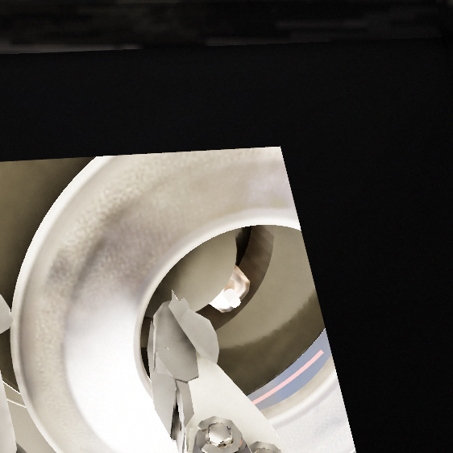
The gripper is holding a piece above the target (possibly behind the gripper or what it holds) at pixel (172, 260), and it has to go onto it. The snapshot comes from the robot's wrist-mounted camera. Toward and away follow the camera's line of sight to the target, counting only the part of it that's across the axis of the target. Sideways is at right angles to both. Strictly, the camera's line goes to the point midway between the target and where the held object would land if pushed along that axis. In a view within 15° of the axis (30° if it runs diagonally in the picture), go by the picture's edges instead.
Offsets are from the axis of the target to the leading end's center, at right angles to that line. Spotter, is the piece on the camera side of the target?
No
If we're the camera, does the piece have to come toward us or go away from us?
toward us
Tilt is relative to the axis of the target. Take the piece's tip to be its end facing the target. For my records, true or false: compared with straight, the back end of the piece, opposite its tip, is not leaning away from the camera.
True
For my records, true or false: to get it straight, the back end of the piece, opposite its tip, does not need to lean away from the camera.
False
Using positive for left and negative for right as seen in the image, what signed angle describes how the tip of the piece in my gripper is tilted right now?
2°
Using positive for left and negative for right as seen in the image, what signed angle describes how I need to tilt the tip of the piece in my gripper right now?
-2°
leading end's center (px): [245, 324]
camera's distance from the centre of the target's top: 14.8 cm
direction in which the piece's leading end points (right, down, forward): [-0.19, -0.32, 0.93]
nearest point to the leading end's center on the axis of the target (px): [179, 273]
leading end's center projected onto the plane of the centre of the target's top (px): [235, 309]
